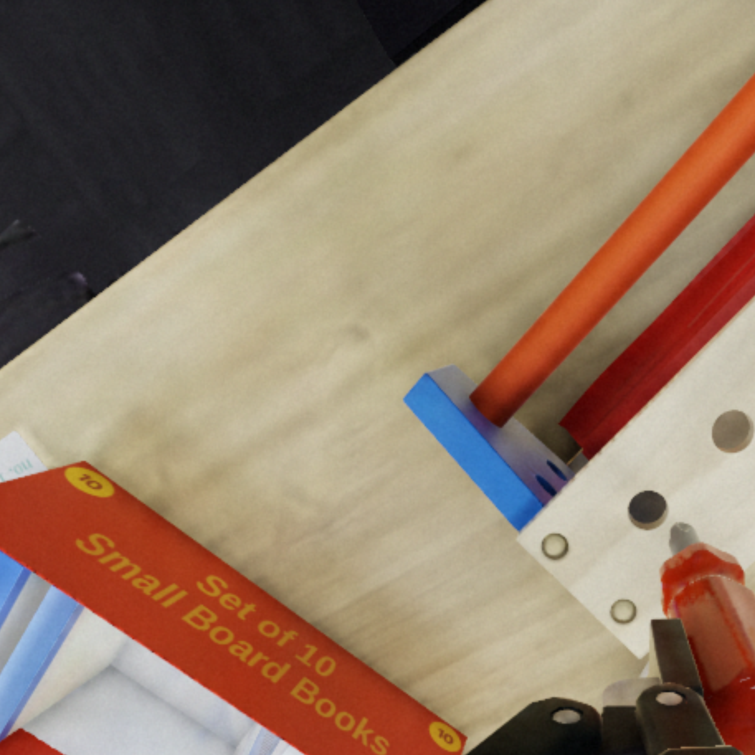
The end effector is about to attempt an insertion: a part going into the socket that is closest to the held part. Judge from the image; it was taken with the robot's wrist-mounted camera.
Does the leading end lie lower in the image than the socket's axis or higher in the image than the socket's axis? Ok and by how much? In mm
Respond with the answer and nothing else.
Lower, 4 mm

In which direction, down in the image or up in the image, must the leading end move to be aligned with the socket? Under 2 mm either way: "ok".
Up

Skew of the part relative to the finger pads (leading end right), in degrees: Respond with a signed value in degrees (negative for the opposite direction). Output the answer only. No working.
-1

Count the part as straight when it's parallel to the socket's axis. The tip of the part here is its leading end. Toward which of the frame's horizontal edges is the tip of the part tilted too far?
Toward the top edge

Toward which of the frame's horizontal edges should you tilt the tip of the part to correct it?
Toward the bottom edge

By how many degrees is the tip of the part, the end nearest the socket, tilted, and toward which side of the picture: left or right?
2° to the left

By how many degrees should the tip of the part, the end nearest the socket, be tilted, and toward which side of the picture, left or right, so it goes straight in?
2° to the right

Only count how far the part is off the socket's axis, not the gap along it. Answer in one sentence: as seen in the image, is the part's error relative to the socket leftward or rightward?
Its error is rightward.

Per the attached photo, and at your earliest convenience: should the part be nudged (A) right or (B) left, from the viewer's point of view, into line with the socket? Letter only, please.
B
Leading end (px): [678, 527]
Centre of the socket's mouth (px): [648, 510]
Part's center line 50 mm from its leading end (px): [697, 579]
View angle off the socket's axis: 14°

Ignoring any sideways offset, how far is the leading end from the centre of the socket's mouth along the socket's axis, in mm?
Hard to tell from nearly end-on: roughly 0 to 21 mm. A look from the side would settle it.
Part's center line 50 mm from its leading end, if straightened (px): [692, 571]
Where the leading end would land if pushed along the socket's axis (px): [676, 520]
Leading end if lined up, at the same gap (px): [649, 516]
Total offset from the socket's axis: 11 mm
